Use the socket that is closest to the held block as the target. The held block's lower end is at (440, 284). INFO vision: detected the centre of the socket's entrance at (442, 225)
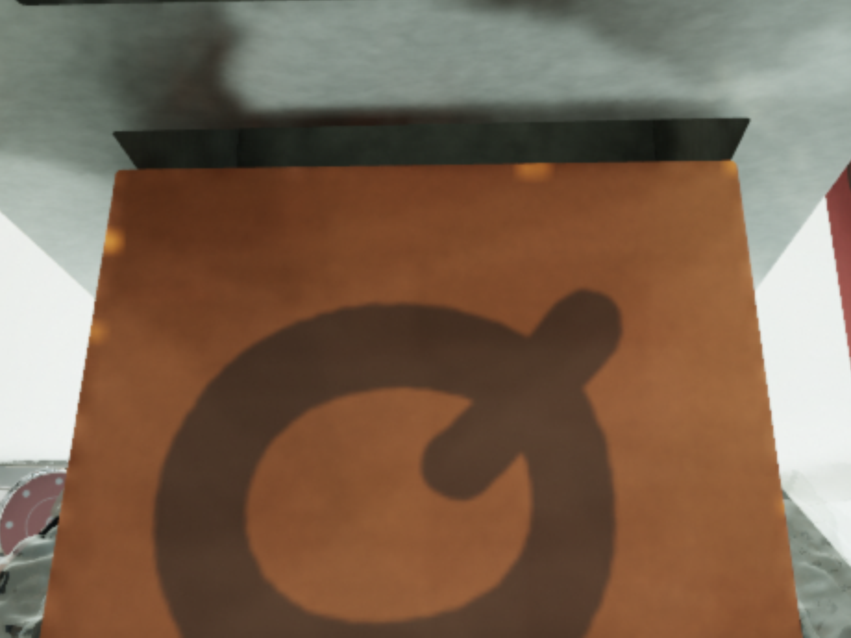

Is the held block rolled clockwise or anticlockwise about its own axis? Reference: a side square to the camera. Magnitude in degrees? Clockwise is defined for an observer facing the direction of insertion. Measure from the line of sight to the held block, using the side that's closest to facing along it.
anticlockwise, 3.0 degrees
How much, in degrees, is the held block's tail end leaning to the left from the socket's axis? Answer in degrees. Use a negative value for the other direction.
0.7
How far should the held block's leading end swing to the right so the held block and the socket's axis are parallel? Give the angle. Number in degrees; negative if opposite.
-0.7
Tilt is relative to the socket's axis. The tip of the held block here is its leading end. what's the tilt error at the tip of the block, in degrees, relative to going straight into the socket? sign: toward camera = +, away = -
-8.1°
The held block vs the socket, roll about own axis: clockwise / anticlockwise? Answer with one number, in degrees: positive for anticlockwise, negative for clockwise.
0.9
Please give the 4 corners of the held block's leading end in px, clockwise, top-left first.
(113, 167), (736, 153), (670, 368), (231, 377)
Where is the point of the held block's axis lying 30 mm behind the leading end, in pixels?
(438, 612)
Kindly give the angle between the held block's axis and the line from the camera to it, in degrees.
66.1 degrees
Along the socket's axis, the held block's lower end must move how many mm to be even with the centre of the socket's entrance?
6 mm
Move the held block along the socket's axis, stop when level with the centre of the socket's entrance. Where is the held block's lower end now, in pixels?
(439, 224)
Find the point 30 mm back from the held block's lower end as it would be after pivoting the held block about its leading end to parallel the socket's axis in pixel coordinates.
(443, 617)
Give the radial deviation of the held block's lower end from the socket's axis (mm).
0 mm
